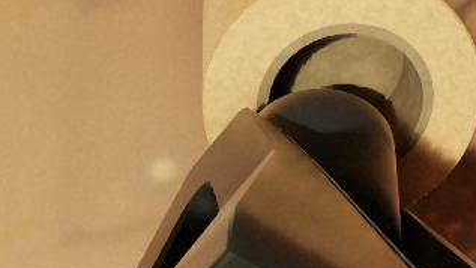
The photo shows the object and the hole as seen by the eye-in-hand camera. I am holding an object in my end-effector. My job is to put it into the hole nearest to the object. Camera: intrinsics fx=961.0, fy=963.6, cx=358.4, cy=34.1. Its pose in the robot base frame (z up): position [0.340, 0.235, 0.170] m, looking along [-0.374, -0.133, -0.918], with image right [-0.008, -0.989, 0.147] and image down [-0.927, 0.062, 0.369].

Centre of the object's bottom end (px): (318, 148)
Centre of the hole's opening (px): (346, 104)
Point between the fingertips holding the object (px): (302, 194)
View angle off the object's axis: 35 degrees
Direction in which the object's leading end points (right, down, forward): [-0.05, -0.47, 0.88]
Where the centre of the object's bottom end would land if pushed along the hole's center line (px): (316, 139)
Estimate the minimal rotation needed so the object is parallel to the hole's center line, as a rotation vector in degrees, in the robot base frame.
[6, 6, 0]
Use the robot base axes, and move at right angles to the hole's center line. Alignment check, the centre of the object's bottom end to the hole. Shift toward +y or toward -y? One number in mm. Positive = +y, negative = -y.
-4.7
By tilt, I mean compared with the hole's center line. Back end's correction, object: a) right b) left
a
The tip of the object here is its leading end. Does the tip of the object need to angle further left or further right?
Further left
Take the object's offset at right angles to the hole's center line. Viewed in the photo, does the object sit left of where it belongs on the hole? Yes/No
Yes
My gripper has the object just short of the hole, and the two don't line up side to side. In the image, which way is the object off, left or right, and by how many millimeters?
Left, 5.7 mm
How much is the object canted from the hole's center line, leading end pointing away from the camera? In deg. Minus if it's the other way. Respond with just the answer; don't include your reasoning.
-5
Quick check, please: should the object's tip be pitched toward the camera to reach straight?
No
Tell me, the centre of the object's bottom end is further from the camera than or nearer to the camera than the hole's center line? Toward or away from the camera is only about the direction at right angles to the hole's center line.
Further
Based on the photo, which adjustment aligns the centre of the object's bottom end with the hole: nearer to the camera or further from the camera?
Nearer
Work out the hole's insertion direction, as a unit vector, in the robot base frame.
[0.00, 0.00, -1.00]
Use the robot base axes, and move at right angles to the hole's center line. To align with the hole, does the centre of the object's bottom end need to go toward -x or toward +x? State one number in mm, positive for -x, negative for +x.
-5.6
